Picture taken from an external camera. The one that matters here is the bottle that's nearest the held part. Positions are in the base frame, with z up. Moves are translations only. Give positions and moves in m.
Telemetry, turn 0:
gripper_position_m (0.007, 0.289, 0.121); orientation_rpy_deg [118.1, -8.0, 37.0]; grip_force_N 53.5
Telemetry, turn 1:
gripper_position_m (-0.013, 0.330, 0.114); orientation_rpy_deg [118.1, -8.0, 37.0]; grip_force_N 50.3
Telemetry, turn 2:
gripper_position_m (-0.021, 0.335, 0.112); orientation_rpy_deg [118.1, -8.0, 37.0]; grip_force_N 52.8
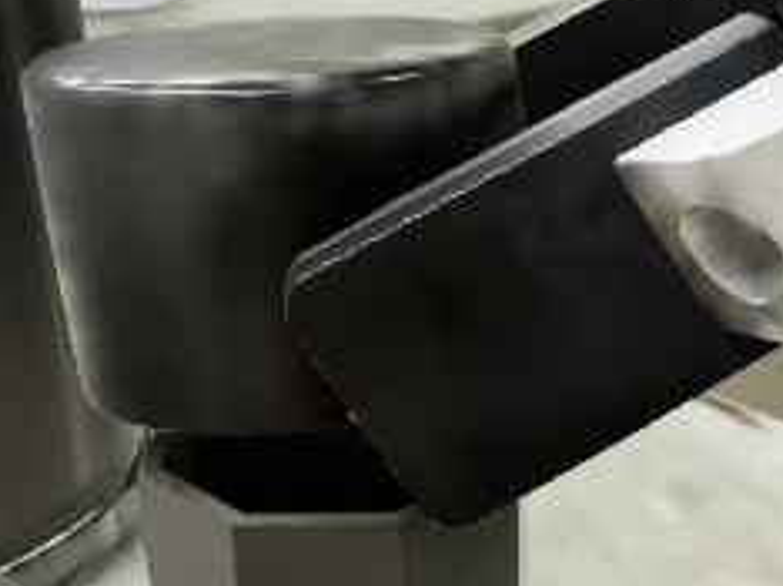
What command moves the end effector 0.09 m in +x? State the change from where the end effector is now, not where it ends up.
(0.090, 0.000, 0.000)

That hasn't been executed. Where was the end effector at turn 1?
(-0.013, 0.330, 0.114)

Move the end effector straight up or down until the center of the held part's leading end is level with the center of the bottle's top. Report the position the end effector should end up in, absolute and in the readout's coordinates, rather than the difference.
(-0.021, 0.335, 0.107)

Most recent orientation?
[118.1, -8.0, 37.0]
